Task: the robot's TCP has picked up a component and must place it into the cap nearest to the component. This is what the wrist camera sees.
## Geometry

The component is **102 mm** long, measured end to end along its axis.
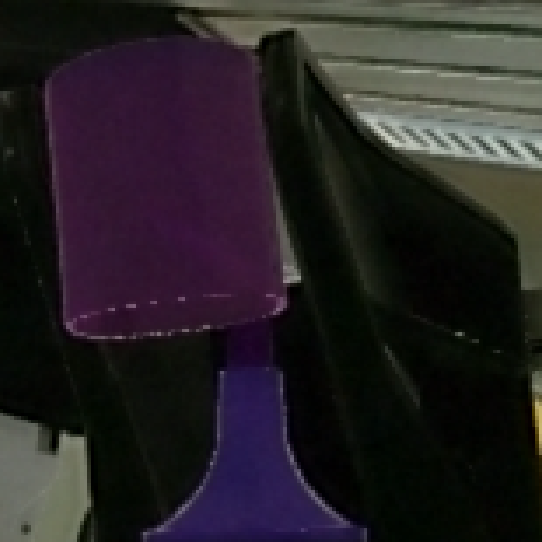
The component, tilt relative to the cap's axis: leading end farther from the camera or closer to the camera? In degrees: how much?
5 degrees closer
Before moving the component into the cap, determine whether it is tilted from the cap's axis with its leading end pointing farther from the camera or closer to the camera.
closer
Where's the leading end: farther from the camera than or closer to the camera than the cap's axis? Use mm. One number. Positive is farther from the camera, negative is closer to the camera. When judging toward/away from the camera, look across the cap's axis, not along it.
1
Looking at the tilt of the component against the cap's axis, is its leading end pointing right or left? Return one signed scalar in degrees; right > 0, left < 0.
5
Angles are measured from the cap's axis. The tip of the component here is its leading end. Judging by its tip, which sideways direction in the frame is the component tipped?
Right
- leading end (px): (250, 316)
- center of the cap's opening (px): (176, 316)
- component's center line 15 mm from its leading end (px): (253, 439)
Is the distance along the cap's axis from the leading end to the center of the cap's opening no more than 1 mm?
yes
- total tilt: 6 degrees
